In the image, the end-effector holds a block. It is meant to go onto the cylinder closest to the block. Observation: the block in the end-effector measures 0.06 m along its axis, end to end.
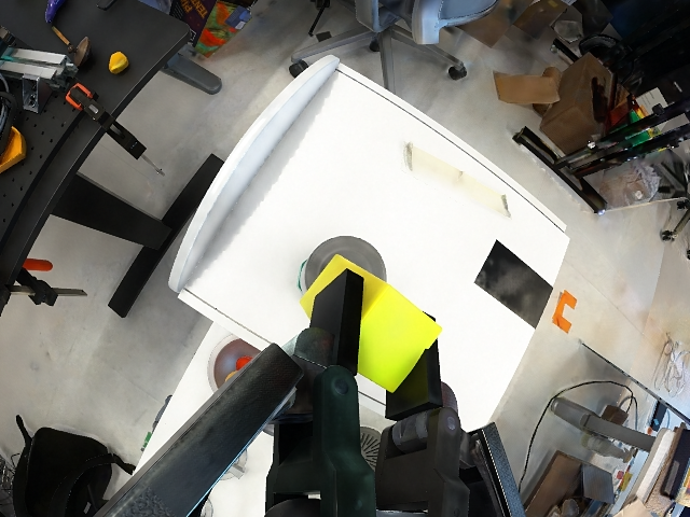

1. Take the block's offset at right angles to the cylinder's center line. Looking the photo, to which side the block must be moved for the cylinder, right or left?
Right

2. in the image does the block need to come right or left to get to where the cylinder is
right

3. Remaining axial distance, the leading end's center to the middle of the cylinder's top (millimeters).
Hard to tell from nearly end-on: probably 0 to 15 mm. A look from the side would settle it.
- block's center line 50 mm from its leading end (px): (379, 332)

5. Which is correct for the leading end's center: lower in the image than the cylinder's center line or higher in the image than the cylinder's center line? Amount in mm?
lower, 8.1 mm

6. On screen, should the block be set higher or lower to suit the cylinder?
higher
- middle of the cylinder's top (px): (345, 278)
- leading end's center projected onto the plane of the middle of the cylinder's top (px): (337, 294)
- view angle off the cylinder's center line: 10°
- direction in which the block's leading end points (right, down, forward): [-0.30, -0.18, 0.94]

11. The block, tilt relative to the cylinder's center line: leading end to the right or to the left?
left

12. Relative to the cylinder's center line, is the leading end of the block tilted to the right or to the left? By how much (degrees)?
left, 8°
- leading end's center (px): (339, 294)

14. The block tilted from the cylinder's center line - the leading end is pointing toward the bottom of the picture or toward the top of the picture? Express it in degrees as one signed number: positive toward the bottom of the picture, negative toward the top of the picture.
-15

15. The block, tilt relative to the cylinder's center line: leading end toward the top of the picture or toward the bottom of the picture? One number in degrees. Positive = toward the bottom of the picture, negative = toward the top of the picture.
-15

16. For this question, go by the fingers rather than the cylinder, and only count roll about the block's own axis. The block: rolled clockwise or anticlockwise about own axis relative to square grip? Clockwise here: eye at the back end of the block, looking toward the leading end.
clockwise
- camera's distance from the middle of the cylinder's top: 18.0 cm
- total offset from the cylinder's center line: 9.1 mm
